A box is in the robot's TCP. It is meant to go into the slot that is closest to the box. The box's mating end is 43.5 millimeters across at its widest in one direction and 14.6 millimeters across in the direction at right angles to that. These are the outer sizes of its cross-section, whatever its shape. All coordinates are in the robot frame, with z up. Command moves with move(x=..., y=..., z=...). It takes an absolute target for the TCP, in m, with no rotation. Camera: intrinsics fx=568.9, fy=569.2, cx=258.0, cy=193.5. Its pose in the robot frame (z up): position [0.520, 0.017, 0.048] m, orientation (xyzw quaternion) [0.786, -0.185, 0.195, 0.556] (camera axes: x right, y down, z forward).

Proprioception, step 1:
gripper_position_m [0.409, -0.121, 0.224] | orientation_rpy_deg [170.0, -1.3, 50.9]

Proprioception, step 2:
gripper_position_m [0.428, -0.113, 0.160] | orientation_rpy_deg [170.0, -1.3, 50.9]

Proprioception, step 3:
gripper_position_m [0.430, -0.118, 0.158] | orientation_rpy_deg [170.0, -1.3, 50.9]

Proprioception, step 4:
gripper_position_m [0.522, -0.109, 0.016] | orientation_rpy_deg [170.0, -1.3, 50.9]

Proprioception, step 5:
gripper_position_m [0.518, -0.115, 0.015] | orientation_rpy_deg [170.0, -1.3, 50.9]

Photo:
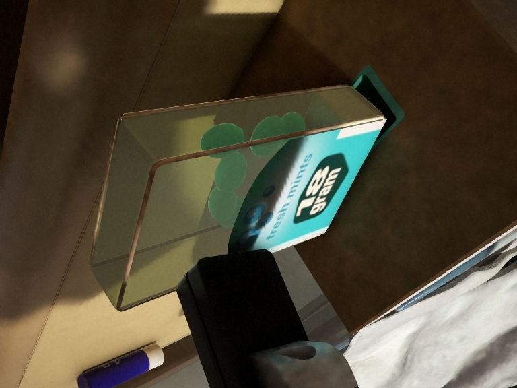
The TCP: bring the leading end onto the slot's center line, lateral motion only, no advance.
move(x=0.519, y=-0.114, z=0.011)
